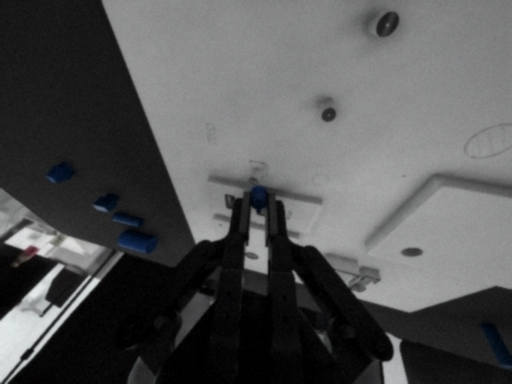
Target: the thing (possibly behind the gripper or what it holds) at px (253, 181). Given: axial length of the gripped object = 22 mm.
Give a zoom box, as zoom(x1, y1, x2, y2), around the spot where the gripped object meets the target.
zoom(210, 140, 310, 240)
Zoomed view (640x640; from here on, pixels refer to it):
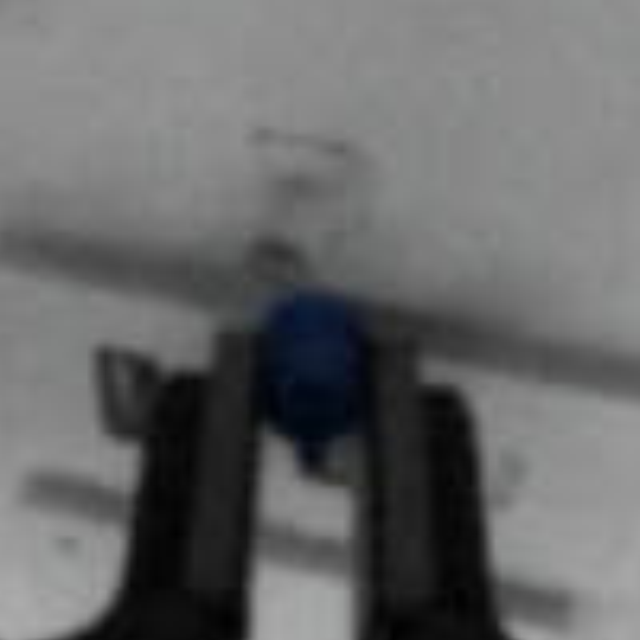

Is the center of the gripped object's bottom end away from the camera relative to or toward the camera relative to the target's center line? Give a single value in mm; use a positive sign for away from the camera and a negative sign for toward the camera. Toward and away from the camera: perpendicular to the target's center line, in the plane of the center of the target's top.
3.9

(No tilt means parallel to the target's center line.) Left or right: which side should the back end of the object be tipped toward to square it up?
Left

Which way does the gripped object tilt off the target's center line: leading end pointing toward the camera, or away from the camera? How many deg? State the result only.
Toward, 1.2 deg

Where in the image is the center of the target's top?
[277, 266]

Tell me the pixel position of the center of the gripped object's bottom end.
[312, 325]

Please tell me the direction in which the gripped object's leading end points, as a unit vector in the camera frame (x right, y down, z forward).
[0.04, -0.76, 0.65]

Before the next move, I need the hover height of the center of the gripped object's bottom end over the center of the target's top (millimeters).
4.5 mm

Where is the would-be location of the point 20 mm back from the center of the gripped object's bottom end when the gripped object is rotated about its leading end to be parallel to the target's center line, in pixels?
[276, 437]

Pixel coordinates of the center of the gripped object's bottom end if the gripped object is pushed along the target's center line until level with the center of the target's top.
[319, 303]
